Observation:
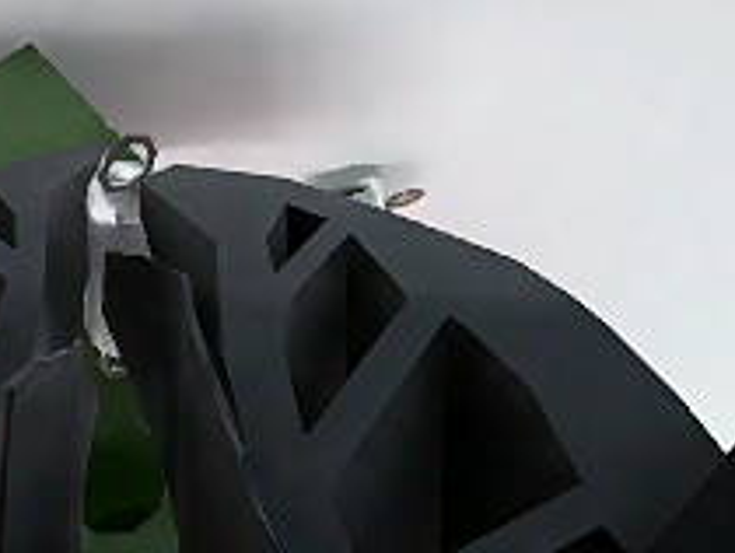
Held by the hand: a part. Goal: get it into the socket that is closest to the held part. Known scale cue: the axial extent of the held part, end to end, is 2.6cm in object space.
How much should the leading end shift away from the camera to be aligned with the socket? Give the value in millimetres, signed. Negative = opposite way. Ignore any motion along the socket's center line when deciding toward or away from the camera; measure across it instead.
-7.1
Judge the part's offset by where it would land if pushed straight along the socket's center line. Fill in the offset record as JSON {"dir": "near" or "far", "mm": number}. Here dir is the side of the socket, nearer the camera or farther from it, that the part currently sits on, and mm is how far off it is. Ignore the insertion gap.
{"dir": "far", "mm": 7.1}
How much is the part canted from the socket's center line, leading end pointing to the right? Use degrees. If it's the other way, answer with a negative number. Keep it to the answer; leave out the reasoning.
-8
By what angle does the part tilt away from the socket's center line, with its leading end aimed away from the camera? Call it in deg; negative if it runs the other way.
-11
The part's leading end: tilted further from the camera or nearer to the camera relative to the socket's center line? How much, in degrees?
11 deg nearer
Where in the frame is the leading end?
[127, 374]
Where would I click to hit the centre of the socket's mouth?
[112, 474]
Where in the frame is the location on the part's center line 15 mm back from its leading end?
[127, 243]
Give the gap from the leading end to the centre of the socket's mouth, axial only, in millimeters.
2.3
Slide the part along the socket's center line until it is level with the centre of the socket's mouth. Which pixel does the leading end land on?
[130, 388]
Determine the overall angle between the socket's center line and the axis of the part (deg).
14
